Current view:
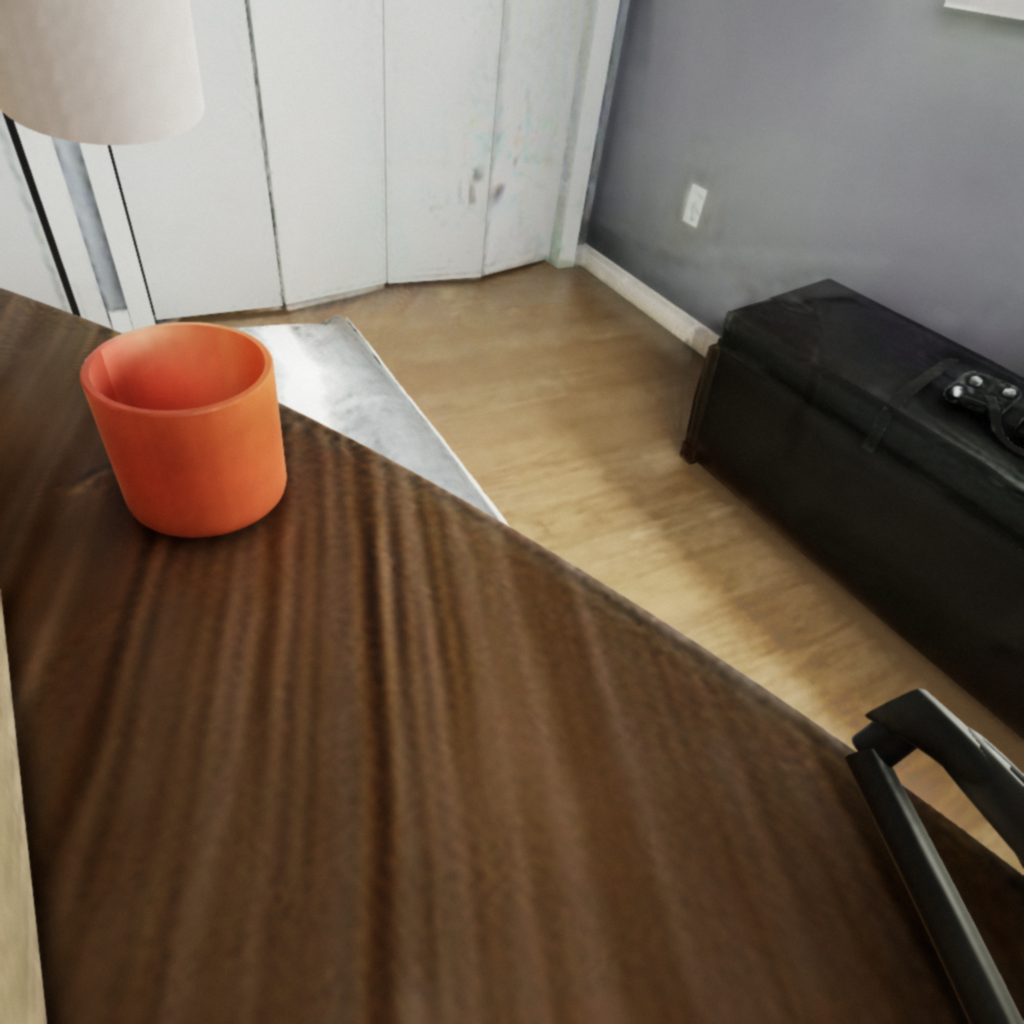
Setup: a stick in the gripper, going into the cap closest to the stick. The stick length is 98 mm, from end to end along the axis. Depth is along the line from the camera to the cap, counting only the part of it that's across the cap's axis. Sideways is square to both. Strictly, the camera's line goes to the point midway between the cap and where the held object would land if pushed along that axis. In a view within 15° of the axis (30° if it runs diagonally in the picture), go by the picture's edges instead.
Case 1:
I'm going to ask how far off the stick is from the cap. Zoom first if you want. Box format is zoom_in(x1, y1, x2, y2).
zoom_in(0, 0, 580, 580)
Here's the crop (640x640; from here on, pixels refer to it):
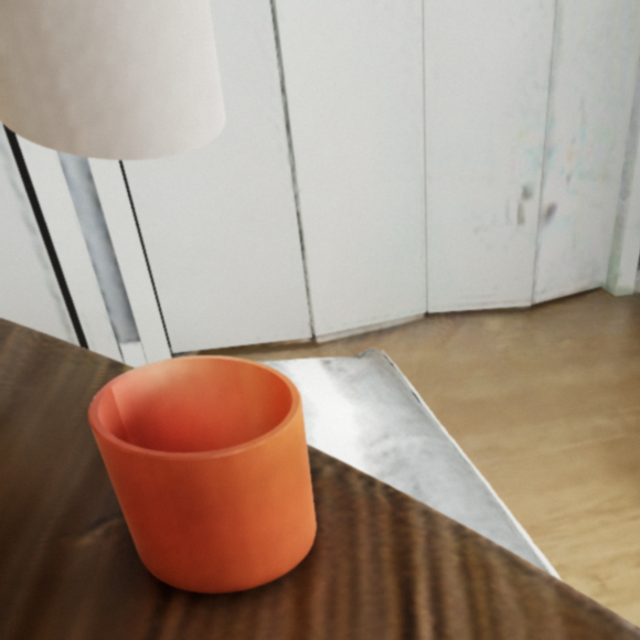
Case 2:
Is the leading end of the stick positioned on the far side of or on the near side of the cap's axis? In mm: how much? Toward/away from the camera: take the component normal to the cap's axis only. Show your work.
Leading end at (114, 107), cap at (199, 401)
Gap along the axis ≈ 32.1 mm
Pushed straight in, it lands at (177, 361)
Its miss has a component of 42.2 px to the far side
Scale that way ≈ 3.66 px/mm
Offset = 42.2 / 3.66 = 11.5 mm
Answer: Far side, 11.5 mm
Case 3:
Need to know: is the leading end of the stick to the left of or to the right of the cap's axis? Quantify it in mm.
Left, 1.5 mm
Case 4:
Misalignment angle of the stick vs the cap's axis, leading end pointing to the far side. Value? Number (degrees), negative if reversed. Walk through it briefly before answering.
If it were straight, the stick would be seen about 77° from end-on
It's seen about 66° from end-on
Its tail end leans 77 - 66 = 11° to the near side, so its leading end points to the far side
Answer: 11
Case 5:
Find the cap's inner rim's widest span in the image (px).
195 px
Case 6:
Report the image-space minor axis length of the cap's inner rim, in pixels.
93 px
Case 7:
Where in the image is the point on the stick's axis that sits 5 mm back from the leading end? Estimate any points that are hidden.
(102, 58)
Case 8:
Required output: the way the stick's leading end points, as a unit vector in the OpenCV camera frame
[-0.21, 0.58, 0.78]
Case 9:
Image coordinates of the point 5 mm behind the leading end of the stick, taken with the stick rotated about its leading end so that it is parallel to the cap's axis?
(101, 55)
